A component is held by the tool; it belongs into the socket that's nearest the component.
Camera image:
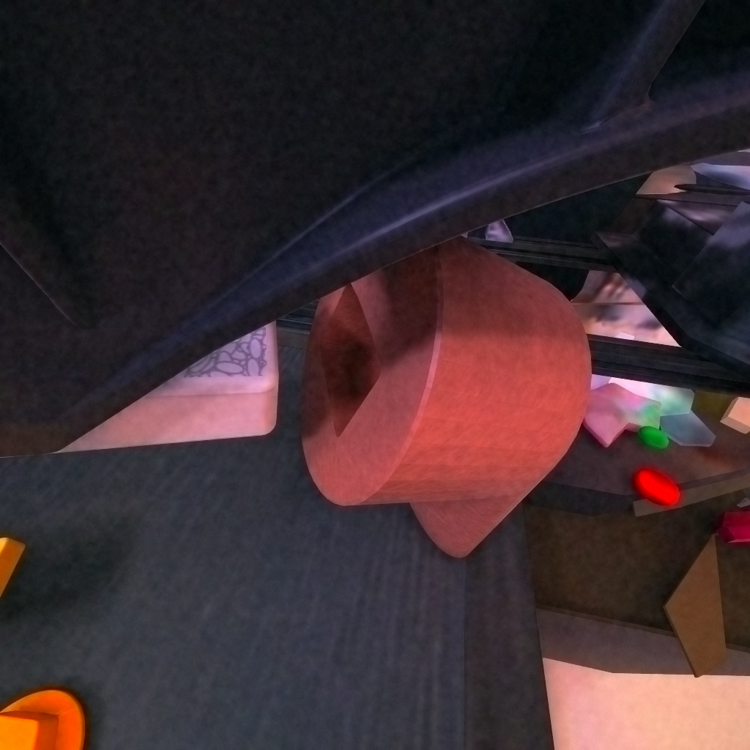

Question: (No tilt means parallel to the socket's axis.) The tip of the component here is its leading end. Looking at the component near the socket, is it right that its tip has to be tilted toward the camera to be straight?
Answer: No
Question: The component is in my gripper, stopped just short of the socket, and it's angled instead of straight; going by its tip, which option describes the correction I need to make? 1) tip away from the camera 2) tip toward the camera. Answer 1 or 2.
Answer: 1
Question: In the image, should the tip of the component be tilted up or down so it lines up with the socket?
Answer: down
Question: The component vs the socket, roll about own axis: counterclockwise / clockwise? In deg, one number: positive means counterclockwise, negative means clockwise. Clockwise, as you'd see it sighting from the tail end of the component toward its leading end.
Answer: -11.7
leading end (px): [275, 345]
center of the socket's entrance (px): [343, 353]
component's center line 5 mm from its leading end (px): [252, 344]
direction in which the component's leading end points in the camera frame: [0.94, -0.03, 0.35]
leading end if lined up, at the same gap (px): [277, 338]
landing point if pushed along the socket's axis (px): [341, 358]
